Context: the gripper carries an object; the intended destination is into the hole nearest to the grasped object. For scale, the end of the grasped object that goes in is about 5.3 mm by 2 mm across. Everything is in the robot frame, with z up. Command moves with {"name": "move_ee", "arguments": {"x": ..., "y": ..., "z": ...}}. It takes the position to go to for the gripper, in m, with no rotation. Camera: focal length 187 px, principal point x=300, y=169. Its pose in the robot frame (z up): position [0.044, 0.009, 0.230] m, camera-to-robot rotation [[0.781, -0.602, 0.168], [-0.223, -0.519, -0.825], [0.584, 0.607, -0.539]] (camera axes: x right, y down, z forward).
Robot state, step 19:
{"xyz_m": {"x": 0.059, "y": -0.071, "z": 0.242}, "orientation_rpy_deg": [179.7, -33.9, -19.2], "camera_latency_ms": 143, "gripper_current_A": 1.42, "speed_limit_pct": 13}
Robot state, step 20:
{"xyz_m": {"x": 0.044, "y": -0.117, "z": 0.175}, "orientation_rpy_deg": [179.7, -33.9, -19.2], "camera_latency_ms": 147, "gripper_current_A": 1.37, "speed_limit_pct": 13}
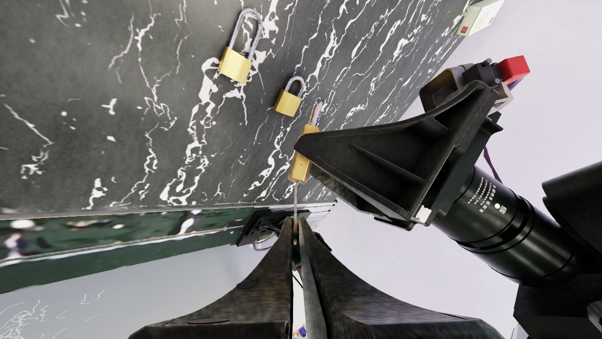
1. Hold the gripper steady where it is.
{"name": "move_ee", "arguments": {"x": 0.044, "y": -0.117, "z": 0.175}}
